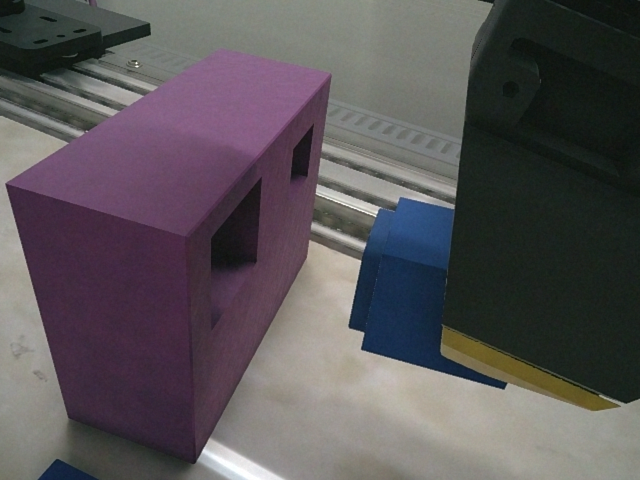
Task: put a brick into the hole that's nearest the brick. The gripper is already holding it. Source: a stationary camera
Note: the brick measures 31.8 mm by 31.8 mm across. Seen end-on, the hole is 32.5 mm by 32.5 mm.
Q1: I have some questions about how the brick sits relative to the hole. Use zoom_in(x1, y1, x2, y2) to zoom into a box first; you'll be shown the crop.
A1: zoom_in(160, 80, 490, 410)
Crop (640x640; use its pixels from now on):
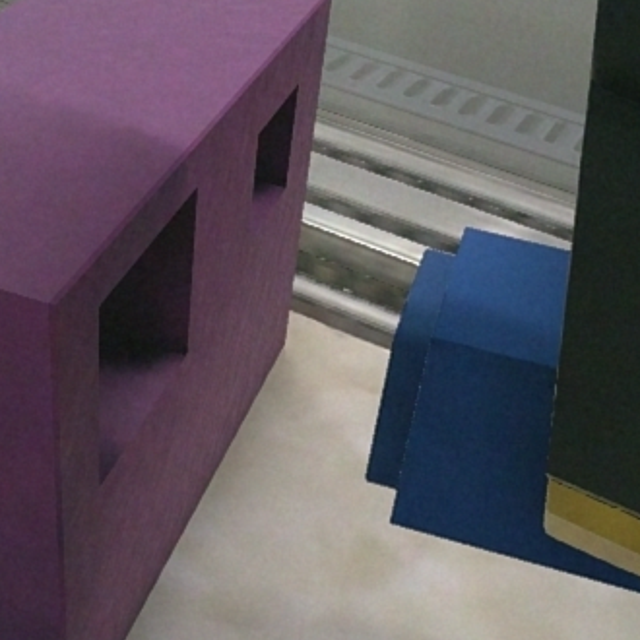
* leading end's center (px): x=395, y=362
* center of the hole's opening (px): x=149, y=334
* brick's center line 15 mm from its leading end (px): x=498, y=388
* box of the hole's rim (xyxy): [98, 185, 197, 488]
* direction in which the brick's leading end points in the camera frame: [-0.96, -0.24, 0.15]
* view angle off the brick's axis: 87 degrees
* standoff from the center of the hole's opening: 35 mm
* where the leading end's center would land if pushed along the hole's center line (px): x=169, y=297
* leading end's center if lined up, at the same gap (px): x=381, y=402
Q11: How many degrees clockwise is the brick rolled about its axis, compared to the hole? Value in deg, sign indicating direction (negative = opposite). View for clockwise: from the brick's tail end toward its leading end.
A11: 4
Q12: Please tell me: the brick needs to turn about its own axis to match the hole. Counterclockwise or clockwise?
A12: counterclockwise
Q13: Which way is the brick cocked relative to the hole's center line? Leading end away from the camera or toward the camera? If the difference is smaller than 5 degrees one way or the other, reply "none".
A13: none
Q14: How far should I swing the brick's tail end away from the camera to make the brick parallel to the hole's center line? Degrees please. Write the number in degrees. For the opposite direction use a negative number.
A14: -1
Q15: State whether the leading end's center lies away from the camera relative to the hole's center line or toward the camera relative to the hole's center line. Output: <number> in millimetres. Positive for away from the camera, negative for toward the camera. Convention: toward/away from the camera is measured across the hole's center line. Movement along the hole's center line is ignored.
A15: 4
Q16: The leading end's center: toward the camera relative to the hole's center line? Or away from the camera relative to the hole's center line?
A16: away
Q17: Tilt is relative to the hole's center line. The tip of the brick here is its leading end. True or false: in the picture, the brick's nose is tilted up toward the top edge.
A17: False
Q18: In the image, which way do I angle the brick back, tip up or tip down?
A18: Tip up
